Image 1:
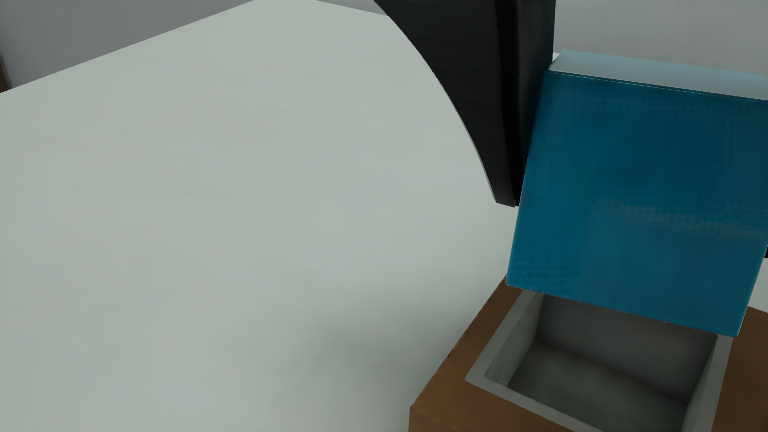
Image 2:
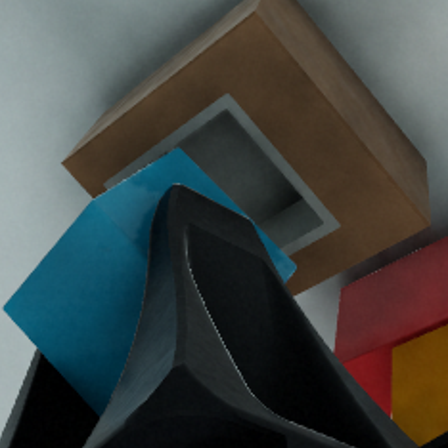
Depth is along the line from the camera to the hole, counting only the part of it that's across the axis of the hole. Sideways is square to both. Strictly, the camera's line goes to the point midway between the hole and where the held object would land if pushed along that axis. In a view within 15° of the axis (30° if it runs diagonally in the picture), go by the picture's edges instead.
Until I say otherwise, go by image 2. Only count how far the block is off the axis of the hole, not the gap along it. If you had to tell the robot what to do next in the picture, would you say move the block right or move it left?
I'd say move it right.

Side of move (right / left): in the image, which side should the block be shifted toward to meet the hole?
Right

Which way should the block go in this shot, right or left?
It should go right.

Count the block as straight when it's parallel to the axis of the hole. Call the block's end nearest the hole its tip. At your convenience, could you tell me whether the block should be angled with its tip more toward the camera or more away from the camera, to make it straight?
Toward

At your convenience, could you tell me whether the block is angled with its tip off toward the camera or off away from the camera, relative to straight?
Away

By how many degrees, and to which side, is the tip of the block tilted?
14° to the right

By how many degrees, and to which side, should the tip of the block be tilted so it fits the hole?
14° to the left

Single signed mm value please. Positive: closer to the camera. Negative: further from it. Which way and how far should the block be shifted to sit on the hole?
2

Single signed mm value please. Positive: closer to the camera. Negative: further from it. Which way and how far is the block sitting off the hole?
-2

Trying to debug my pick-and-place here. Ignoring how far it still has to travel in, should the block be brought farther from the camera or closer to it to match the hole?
Closer

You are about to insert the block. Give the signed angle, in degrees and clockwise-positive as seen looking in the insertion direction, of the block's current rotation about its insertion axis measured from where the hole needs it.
-12°

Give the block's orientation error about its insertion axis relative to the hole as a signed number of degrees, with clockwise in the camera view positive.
-12°
